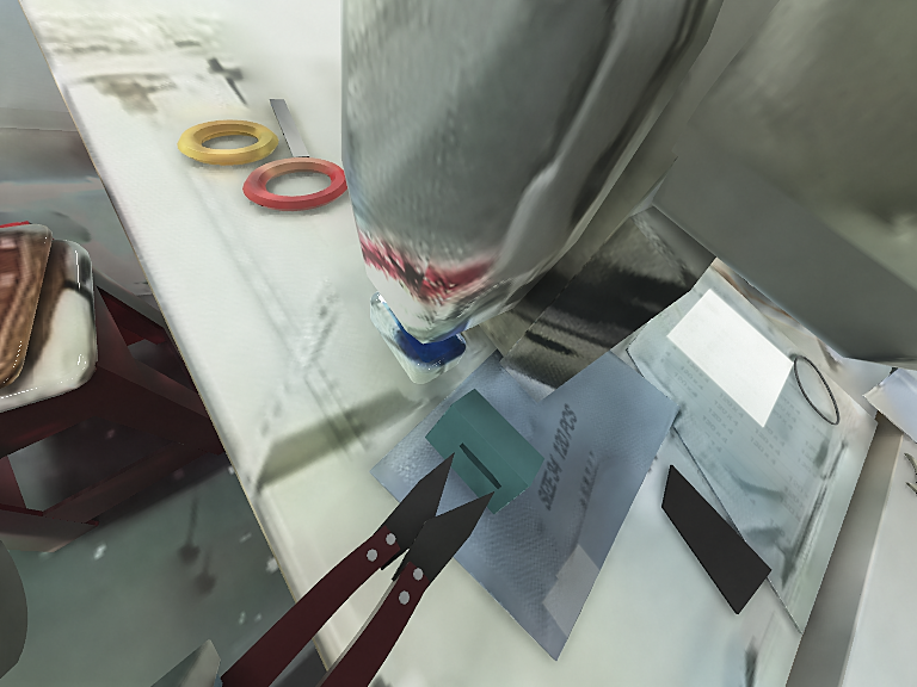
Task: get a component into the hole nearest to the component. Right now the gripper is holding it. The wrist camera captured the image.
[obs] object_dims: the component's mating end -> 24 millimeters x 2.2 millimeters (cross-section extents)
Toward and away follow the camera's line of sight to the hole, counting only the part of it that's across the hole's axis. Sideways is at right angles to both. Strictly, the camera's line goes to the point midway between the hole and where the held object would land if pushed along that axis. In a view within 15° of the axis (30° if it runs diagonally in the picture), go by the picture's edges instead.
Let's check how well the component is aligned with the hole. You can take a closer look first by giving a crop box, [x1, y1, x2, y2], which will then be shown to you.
[300, 377, 610, 687]
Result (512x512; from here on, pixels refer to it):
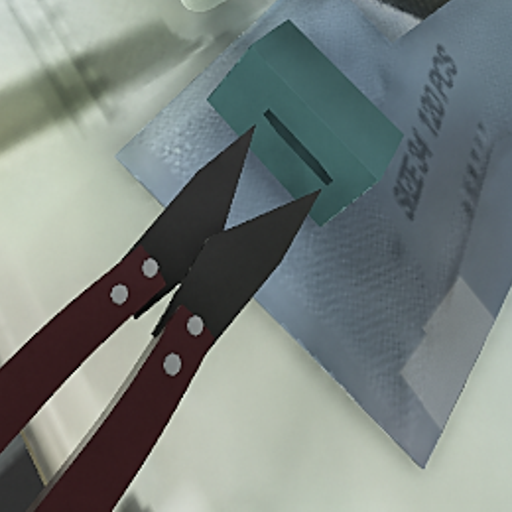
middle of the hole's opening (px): (297, 146)
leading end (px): (287, 156)
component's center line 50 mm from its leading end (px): (143, 327)
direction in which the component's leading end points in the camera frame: [0.54, -0.27, 0.80]
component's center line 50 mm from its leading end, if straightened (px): (152, 315)
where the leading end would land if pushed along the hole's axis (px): (308, 130)

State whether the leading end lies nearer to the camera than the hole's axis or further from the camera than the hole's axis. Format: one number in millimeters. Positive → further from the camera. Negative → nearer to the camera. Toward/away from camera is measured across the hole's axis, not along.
-6.9

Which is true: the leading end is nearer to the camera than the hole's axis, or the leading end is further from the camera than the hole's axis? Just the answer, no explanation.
nearer

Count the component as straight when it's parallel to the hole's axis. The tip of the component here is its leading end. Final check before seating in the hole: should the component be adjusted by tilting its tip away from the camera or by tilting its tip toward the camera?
It should be adjusted by tilting its tip 5.5° away from the camera.

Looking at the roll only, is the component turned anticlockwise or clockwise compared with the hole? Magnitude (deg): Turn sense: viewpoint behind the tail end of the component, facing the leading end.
anticlockwise, 4.7°

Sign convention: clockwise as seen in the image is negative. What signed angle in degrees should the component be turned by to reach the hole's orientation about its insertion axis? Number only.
-4.7
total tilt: 5.5°
